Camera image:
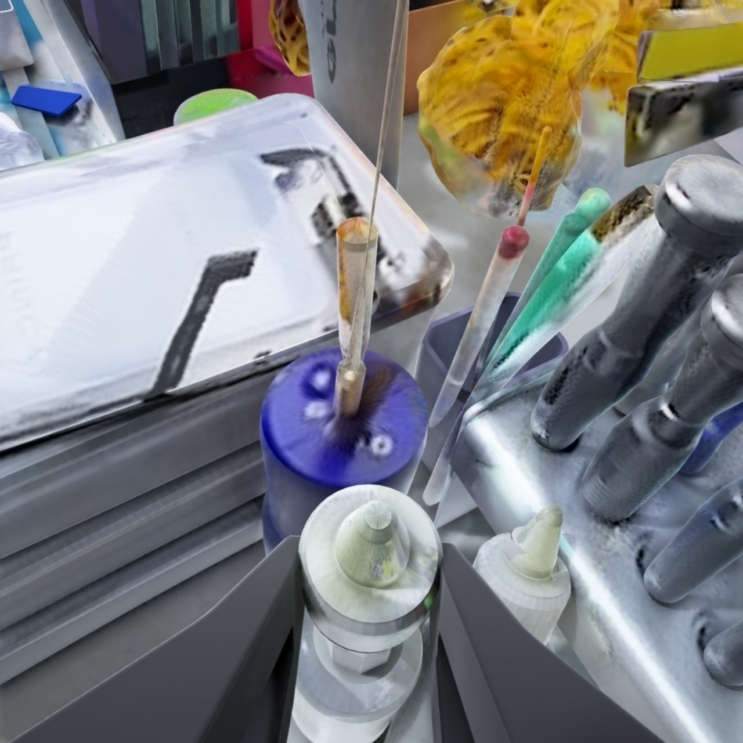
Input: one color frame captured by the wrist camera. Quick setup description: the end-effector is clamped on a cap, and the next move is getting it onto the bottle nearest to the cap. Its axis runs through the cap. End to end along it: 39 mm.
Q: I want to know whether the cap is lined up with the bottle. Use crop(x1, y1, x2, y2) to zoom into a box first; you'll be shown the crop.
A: crop(240, 363, 620, 743)
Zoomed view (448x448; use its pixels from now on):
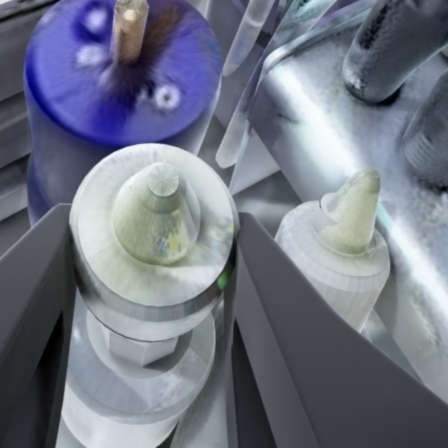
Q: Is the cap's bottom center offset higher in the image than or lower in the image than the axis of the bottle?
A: lower
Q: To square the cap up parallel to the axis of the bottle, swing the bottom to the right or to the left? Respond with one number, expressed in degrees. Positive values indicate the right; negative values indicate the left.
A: -1.5
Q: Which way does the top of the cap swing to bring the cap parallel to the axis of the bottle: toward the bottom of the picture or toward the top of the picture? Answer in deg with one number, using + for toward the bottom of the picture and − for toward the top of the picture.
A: -3.3
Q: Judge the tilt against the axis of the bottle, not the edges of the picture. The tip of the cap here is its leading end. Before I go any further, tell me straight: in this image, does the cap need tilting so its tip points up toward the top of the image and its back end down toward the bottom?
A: No
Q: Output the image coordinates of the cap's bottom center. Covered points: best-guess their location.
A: (148, 262)
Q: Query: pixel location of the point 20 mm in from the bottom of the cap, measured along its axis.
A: (151, 225)
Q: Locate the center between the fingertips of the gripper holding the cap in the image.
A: (152, 242)
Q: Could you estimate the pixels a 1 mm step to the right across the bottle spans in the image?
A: 5.3
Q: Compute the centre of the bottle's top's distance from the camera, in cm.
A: 15.7 cm
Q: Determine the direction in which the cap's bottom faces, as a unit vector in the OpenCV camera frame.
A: [-0.03, 0.51, 0.86]
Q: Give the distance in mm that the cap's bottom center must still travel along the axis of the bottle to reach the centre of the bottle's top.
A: Can't tell exactly from nearly end-on: roughly 30 to 47 mm. A side view would settle it.
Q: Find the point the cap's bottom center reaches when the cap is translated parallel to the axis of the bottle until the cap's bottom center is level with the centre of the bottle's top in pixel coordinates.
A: (139, 315)
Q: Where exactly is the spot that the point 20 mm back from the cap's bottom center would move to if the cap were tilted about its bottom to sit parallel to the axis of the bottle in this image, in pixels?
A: (155, 216)
